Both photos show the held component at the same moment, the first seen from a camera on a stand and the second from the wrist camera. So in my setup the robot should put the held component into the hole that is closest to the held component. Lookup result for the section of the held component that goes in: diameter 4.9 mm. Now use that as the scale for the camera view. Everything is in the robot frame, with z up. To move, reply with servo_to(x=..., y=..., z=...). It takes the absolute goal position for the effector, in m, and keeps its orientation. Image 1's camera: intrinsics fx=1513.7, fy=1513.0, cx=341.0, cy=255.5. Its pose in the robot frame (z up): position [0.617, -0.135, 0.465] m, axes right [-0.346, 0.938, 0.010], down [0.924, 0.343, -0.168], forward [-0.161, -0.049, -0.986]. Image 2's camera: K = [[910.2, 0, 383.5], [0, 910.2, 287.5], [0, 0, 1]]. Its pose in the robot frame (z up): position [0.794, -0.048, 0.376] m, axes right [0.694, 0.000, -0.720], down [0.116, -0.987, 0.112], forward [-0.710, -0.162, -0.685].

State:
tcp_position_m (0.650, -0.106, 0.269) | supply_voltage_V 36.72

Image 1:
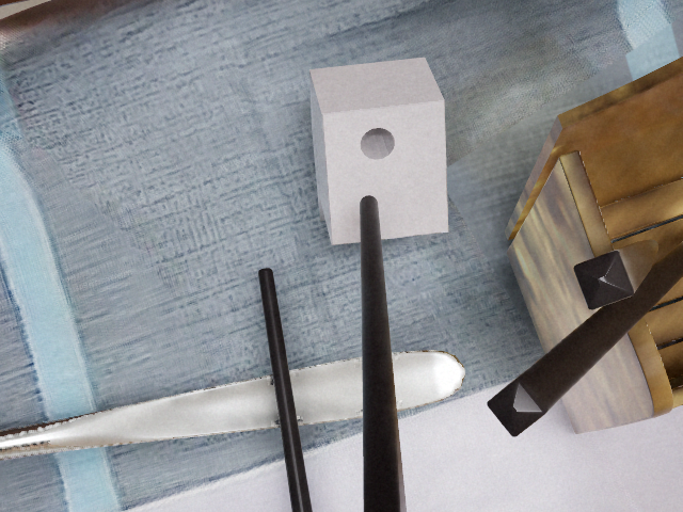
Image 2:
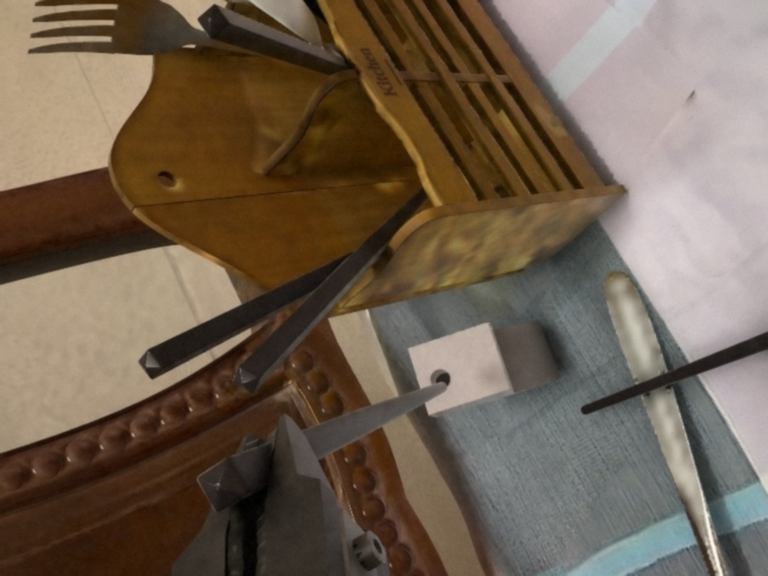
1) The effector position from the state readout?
(0.650, -0.106, 0.269)
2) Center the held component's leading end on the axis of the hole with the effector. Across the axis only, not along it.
servo_to(x=0.646, y=-0.101, z=0.270)
